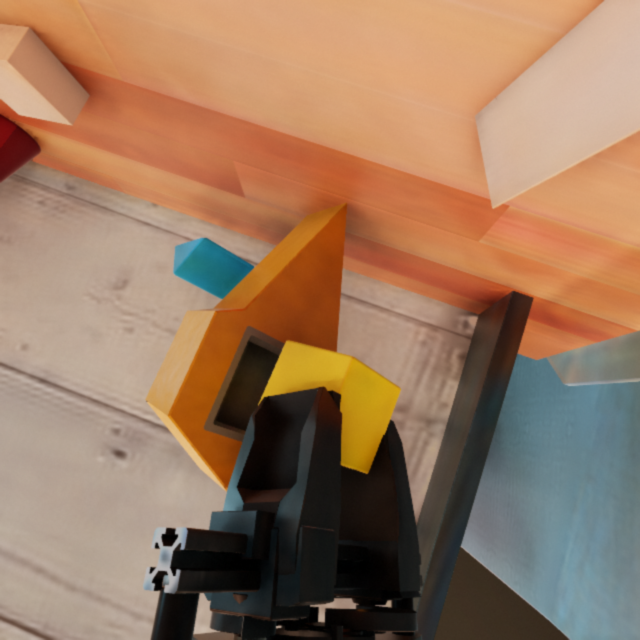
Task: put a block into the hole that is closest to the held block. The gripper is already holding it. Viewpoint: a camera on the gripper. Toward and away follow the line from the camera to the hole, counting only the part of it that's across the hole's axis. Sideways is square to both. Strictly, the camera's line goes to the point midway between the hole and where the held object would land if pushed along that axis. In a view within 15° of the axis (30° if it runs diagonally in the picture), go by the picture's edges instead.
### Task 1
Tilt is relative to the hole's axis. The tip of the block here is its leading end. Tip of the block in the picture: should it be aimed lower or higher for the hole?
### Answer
lower
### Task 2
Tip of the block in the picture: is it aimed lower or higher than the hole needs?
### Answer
higher
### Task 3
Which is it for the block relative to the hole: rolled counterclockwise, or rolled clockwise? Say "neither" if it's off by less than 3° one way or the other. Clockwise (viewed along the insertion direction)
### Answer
neither
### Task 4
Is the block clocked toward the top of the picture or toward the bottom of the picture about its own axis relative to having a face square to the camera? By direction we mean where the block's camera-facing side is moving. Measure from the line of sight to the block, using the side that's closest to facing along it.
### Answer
up
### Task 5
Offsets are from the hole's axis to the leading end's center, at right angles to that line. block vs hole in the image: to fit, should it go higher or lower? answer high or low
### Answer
low
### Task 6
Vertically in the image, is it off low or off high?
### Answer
High
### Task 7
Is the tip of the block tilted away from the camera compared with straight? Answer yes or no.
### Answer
no
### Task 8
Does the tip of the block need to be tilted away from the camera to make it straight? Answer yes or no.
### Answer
yes
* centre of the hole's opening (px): x=270, y=394
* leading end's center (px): x=296, y=394
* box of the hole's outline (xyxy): [212, 334, 320, 449]
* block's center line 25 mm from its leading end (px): x=352, y=415
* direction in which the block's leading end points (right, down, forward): [-0.71, -0.13, 0.69]
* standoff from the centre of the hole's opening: 0.0170 m
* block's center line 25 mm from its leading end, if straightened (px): x=342, y=407
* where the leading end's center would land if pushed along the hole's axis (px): x=272, y=386
